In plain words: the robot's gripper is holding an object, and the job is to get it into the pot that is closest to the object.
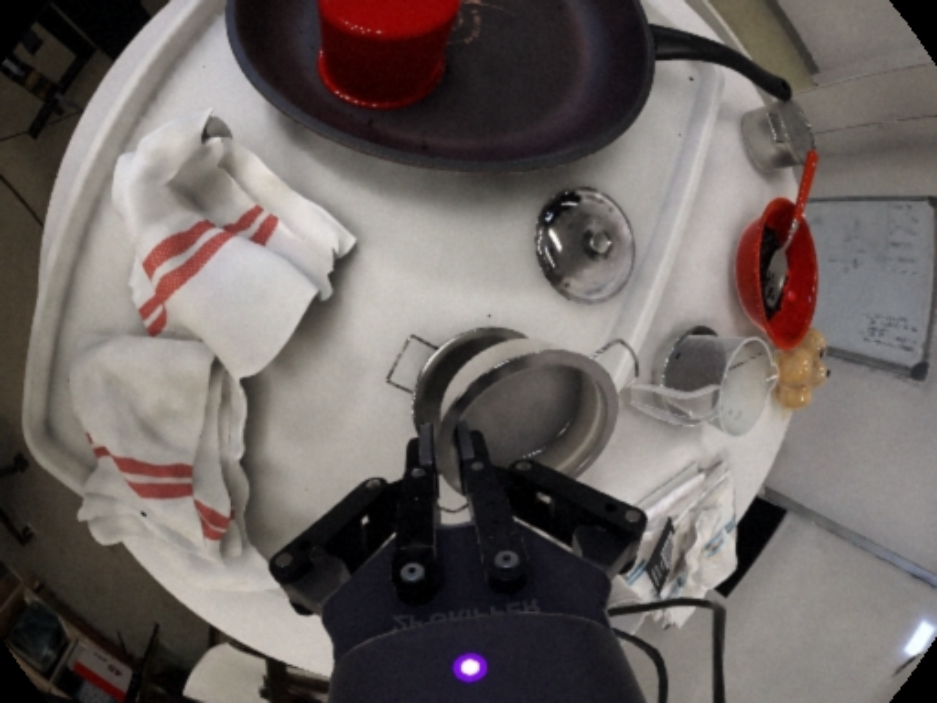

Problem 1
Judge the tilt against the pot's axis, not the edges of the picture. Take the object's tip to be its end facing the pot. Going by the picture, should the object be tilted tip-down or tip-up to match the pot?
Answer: tip-down

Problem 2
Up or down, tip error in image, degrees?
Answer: Up 17°

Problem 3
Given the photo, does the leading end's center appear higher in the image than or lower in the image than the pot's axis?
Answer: higher

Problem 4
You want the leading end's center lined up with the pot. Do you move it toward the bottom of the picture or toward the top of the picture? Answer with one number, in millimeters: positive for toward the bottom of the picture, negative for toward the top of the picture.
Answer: 7.5

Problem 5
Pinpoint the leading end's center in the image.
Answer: (514, 406)

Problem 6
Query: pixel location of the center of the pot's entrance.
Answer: (490, 405)

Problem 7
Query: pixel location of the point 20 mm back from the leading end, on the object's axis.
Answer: (527, 427)

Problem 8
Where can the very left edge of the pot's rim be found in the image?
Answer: (421, 410)

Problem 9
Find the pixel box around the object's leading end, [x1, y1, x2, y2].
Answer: [440, 337, 581, 461]

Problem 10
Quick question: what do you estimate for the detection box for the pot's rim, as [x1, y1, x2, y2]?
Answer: [422, 337, 550, 467]

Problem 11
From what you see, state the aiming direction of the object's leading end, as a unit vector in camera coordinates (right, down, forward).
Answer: [-0.22, -0.44, 0.87]

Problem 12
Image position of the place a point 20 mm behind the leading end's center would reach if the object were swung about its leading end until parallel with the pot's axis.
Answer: (529, 417)

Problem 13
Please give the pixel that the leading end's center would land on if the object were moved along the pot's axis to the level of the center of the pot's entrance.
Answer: (497, 393)
